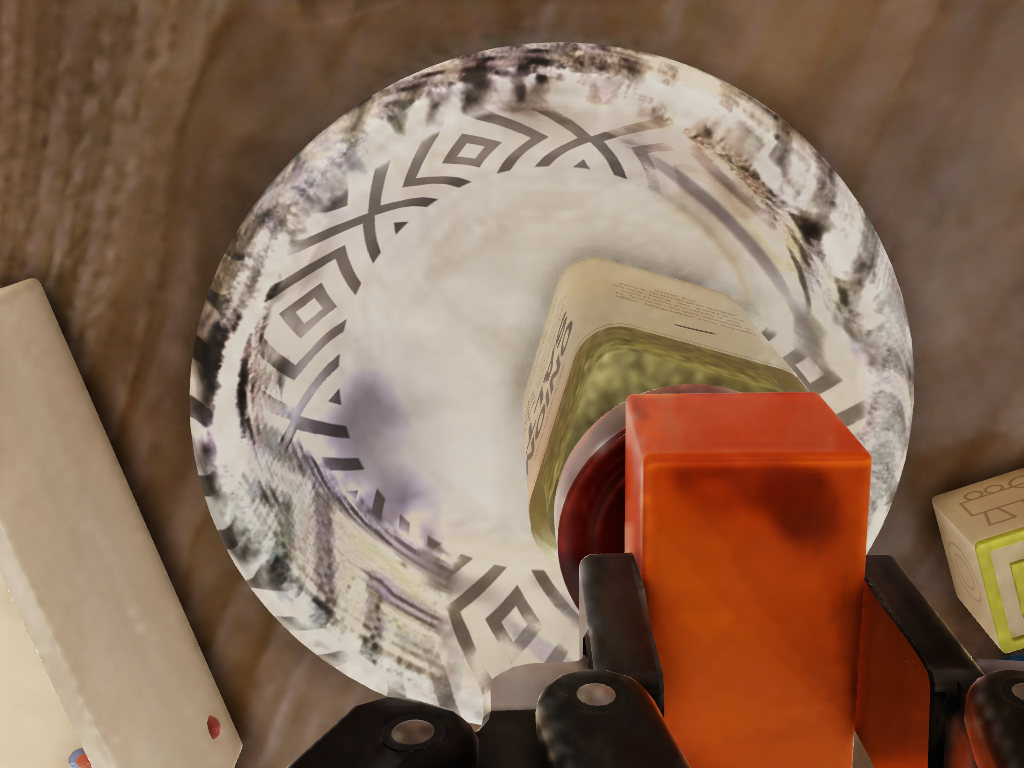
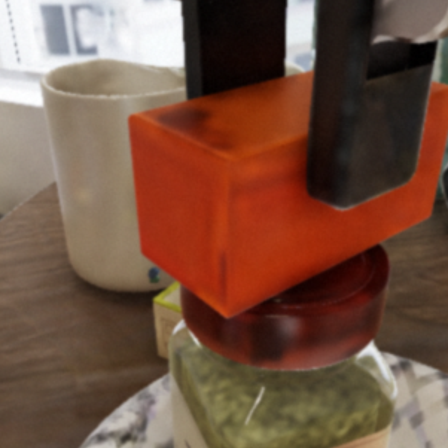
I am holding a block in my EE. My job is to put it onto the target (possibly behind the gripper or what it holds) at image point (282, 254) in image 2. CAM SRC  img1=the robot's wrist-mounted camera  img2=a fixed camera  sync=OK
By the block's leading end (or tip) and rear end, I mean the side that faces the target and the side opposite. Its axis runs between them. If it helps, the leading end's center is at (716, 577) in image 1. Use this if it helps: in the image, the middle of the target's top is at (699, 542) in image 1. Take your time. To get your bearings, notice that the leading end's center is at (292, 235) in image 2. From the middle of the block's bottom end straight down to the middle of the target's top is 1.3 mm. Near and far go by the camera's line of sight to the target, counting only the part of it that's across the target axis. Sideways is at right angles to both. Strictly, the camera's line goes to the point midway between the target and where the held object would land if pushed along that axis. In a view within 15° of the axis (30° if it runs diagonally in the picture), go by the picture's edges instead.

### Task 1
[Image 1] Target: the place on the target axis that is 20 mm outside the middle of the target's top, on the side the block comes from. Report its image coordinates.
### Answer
(720, 600)
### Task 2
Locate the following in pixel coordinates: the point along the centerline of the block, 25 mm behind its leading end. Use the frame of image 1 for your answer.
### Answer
(745, 656)
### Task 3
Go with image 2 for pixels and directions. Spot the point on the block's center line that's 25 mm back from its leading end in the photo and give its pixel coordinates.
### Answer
(300, 121)
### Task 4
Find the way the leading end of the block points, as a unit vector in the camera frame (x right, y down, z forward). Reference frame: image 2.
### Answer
[0.01, 0.84, 0.55]
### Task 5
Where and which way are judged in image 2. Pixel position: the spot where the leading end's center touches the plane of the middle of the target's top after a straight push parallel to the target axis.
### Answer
(292, 241)
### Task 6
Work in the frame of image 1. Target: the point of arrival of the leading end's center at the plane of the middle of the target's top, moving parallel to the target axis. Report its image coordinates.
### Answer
(715, 573)
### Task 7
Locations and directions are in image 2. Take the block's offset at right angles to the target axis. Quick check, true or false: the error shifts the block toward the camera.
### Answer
False
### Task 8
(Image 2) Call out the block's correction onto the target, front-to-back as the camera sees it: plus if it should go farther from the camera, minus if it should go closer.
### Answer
-5.6 mm
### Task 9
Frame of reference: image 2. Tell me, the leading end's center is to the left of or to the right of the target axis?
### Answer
right
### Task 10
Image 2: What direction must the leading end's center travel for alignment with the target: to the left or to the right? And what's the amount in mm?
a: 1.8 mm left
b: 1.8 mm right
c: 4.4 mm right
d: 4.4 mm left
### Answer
a
